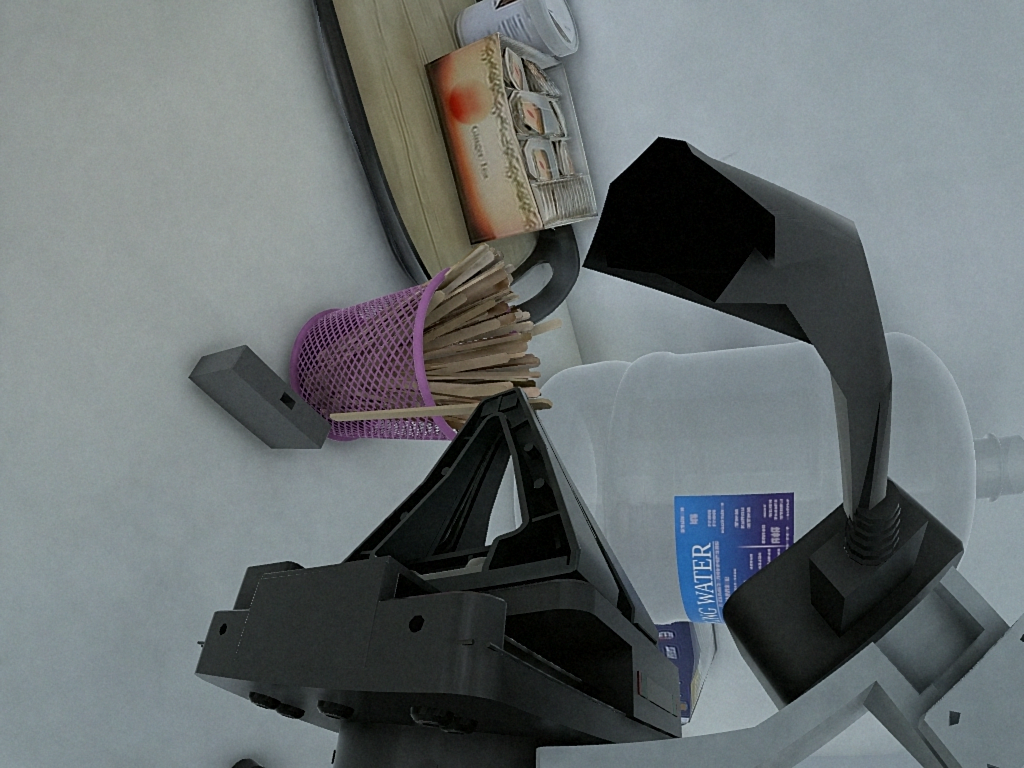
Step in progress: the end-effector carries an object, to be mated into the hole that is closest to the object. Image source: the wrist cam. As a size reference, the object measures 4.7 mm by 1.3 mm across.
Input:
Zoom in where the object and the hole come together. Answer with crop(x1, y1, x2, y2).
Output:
crop(240, 320, 410, 490)
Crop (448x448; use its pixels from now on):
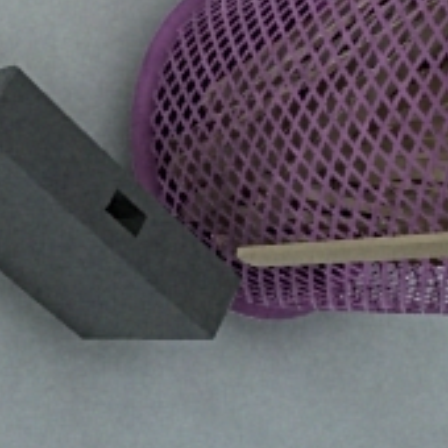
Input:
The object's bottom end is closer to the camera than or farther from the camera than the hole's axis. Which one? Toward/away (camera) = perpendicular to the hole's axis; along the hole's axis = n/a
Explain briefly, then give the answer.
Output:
Leading end at [243, 257], hole at [126, 213]
Gap along the axis ≈ 23.5 mm
Pushed straight in, it lands at [157, 262]
Its miss has a component of 27.0 px farther from the camera
Scale that way ≈ 4.53 px/mm
Offset = 27.0 / 4.53 = 6.0 mm
Final answer: farther
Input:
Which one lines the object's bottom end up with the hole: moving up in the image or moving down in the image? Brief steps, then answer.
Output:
Leading end at [243, 257], hole at [126, 213]
Gap along the axis ≈ 23.5 mm
Pushed straight in, it lands at [157, 262]
Its miss has a component of 51.7 px down in the image
Scale that way ≈ 5.8 px/mm
Offset = 51.7 / 5.8 = 8.9 mm
Final answer: up
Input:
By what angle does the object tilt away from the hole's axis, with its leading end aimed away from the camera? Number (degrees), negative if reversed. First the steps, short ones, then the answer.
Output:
Leading end at [243, 257]
30 mm back along its center line: [358, 250]
If it were straight, that would be at [373, 249]
The difference has a component of 14.4 px closer to the camera
At about 4.68 px/mm, that's 14.4 / 4.68 = 3.1 mm
Its tail end leans asin(3.1 / 30) = 6° that way, so its leading end points farther from the camera
Final answer: 6
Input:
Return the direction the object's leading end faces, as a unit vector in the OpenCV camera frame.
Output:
[-0.81, 0.08, 0.58]
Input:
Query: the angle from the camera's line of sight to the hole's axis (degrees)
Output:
36°
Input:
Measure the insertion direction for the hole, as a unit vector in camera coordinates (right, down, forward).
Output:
[-0.86, 0.08, 0.50]
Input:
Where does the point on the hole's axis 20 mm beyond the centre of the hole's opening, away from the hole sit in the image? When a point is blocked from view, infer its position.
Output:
[197, 205]
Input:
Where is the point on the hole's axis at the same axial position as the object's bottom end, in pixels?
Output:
[211, 204]
